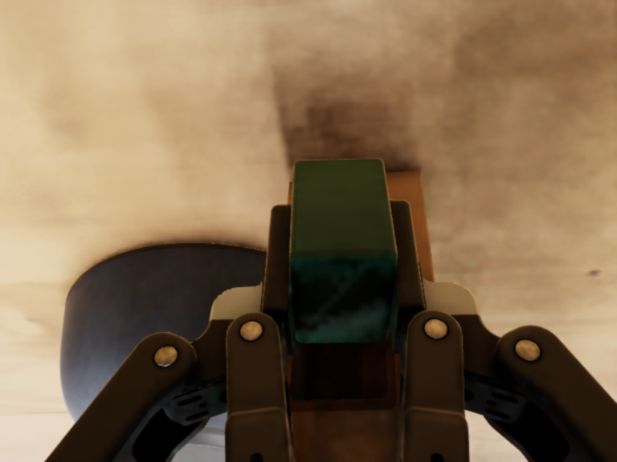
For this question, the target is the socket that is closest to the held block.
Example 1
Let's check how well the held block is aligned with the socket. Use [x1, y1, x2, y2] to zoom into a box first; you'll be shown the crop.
[200, 162, 500, 462]
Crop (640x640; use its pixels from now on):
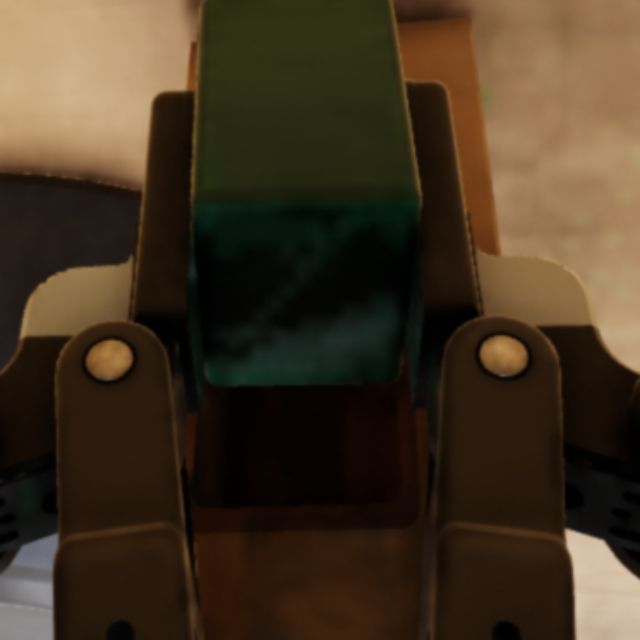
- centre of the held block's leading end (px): (298, 275)
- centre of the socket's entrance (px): (296, 368)
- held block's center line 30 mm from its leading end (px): (300, 121)
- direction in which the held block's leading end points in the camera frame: [0.03, 0.72, 0.70]
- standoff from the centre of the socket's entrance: 5.5 mm
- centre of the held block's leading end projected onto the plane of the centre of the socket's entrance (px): (303, 296)
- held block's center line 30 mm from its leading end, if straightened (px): (268, 135)
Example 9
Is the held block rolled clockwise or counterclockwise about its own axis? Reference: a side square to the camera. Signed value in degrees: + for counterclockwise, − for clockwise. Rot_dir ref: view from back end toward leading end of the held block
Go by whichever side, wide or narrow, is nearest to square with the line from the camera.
2
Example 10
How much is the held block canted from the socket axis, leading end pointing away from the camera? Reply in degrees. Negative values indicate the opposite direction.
-3
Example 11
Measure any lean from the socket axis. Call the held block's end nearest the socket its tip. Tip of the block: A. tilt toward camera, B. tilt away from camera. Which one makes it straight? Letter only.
B
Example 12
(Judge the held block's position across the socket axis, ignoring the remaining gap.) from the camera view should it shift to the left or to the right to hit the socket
to the left
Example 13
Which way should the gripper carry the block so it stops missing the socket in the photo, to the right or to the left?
It should carry it to the left.
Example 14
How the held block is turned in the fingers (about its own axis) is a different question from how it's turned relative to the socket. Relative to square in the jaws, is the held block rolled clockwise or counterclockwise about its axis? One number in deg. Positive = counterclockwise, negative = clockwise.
1
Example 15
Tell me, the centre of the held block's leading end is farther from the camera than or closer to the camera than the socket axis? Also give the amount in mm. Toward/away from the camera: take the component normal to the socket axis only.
farther, 11.5 mm
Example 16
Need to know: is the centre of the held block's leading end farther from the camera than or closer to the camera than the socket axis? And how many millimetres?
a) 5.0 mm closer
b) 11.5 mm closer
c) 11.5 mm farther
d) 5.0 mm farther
c
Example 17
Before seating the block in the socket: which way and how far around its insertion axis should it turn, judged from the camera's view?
clockwise 3°
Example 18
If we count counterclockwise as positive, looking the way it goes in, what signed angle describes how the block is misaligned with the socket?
3°
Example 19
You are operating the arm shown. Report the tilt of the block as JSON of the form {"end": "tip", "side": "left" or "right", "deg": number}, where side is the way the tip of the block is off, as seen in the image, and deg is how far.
{"end": "tip", "side": "left", "deg": 8}
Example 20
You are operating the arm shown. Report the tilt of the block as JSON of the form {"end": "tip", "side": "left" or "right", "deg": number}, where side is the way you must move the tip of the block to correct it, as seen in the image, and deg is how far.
{"end": "tip", "side": "right", "deg": 8}
